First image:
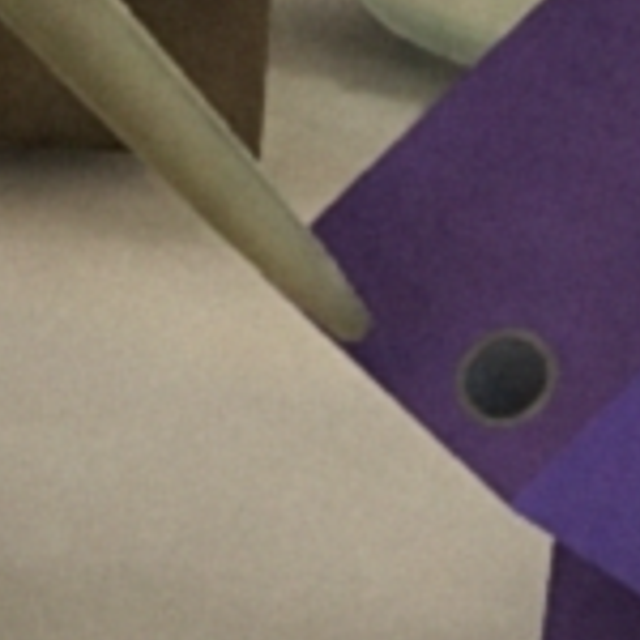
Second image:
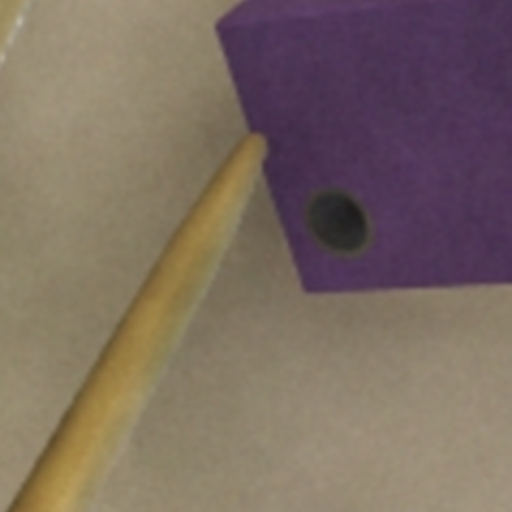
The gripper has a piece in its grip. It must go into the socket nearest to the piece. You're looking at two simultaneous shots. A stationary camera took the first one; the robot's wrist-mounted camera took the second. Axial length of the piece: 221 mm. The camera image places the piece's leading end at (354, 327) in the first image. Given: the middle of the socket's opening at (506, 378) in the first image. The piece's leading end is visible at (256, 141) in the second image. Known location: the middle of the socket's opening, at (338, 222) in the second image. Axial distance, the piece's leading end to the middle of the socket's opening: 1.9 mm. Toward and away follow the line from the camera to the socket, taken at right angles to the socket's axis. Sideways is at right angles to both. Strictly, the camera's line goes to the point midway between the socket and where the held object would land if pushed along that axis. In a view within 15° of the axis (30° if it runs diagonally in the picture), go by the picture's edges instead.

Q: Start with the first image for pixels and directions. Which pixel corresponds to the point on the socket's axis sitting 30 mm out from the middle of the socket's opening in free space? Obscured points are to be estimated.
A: (173, 126)

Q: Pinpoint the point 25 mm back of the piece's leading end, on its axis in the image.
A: (158, 114)

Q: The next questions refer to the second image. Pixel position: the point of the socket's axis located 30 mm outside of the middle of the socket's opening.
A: (148, 419)

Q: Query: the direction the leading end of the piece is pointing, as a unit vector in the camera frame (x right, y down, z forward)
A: [0.27, -0.53, 0.80]

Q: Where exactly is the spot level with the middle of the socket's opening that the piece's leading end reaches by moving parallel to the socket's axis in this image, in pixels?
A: (268, 131)

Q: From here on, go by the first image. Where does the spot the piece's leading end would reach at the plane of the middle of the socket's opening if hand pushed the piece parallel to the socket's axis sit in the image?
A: (372, 340)

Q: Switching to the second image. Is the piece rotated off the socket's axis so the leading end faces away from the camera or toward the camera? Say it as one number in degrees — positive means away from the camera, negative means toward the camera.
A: 2

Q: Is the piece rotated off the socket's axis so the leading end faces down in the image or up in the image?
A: up

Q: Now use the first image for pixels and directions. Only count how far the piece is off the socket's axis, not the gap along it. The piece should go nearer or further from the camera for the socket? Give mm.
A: Nearer, 9.0 mm.

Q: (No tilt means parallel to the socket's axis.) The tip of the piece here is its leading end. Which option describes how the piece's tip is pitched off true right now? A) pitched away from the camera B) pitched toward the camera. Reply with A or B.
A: A

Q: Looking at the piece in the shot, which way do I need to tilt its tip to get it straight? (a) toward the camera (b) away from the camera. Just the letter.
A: a
